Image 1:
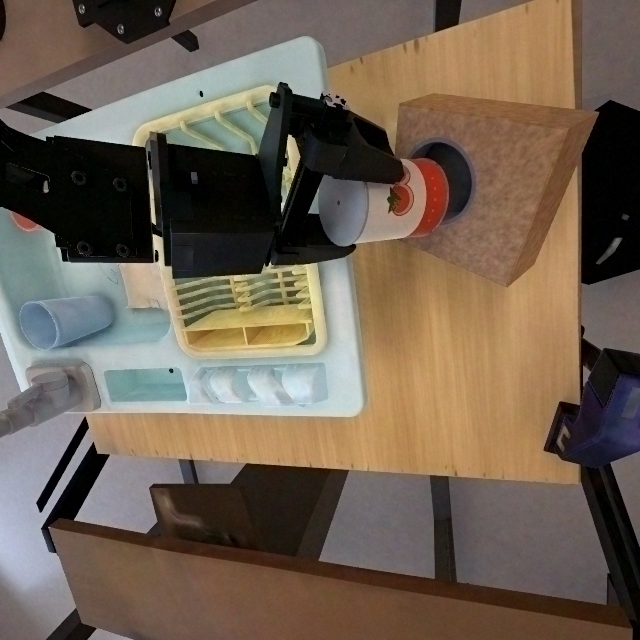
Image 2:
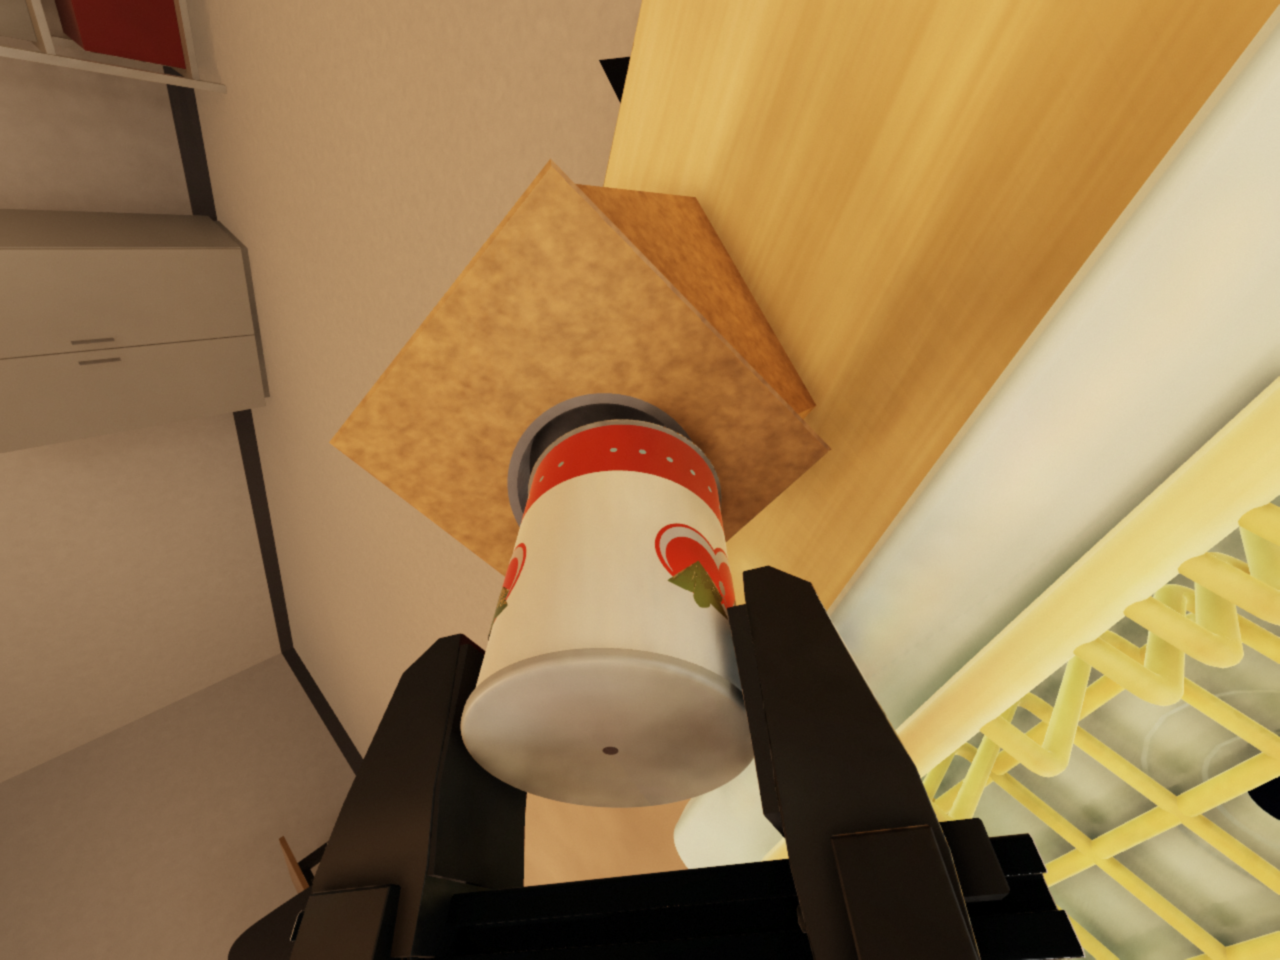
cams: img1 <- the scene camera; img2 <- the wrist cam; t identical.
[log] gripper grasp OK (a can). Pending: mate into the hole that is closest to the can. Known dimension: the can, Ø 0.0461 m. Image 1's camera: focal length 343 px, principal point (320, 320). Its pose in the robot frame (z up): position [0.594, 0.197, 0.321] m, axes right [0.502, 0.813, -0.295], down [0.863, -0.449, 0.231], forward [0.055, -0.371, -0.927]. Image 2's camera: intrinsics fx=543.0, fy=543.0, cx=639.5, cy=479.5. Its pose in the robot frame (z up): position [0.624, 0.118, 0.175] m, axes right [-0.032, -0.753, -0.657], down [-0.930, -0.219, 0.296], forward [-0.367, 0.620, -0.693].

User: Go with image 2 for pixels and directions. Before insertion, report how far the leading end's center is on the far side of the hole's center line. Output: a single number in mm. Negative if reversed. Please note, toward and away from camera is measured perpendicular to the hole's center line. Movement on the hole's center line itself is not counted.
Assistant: -3.5

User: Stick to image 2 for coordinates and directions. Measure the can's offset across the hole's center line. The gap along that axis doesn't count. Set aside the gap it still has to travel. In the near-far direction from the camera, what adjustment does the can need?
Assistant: Move it farther from the camera.

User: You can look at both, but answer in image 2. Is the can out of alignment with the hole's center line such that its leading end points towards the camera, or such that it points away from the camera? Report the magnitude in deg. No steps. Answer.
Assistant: 17° towards

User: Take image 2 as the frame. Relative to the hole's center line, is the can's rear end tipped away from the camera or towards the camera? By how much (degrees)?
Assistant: 17° away
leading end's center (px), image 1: (418, 199)
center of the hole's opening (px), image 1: (435, 183)
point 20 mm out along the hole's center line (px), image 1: (415, 193)
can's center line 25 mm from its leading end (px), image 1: (387, 200)
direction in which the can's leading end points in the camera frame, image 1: [0.86, -0.20, 0.47]
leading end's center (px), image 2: (624, 501)
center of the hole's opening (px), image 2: (606, 490)
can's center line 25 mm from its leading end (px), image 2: (620, 580)
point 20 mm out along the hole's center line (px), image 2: (601, 523)
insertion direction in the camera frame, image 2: [0.00, -0.36, 0.93]
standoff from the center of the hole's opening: 13.7 mm
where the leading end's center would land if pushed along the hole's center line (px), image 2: (626, 480)
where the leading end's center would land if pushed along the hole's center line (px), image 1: (432, 192)

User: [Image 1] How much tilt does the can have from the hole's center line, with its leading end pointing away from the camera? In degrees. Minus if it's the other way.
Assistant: -1
